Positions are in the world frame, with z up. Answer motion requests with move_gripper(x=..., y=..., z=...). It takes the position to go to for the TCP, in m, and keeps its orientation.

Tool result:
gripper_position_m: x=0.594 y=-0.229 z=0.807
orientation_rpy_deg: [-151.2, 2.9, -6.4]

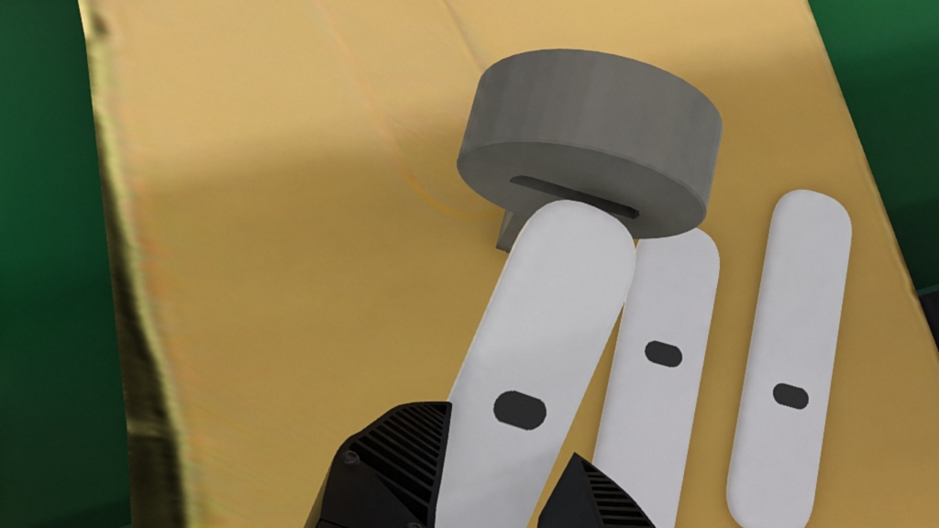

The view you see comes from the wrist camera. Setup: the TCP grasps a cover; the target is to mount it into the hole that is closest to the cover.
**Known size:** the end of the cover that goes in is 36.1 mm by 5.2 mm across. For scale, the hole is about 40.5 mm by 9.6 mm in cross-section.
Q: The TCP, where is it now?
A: x=0.594 y=-0.229 z=0.807
